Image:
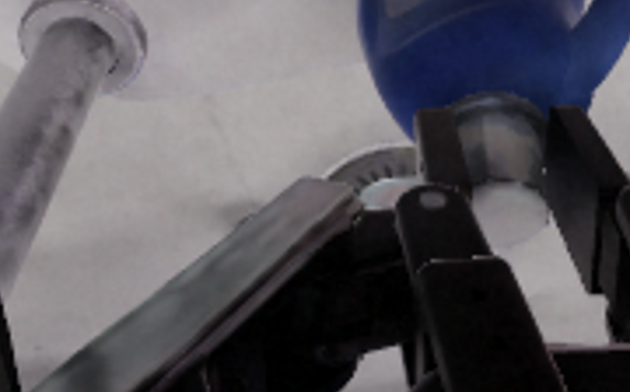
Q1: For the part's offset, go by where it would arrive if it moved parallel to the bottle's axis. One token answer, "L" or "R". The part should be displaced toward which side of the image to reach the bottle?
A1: R

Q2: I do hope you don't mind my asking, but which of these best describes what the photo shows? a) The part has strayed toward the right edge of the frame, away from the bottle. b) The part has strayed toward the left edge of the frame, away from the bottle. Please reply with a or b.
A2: b

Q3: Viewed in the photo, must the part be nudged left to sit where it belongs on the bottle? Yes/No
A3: No

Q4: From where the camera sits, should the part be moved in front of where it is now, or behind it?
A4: behind

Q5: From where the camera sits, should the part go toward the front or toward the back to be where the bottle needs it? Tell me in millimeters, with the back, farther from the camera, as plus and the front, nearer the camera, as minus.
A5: +1.9 mm

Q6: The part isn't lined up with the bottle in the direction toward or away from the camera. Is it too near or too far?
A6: Too near
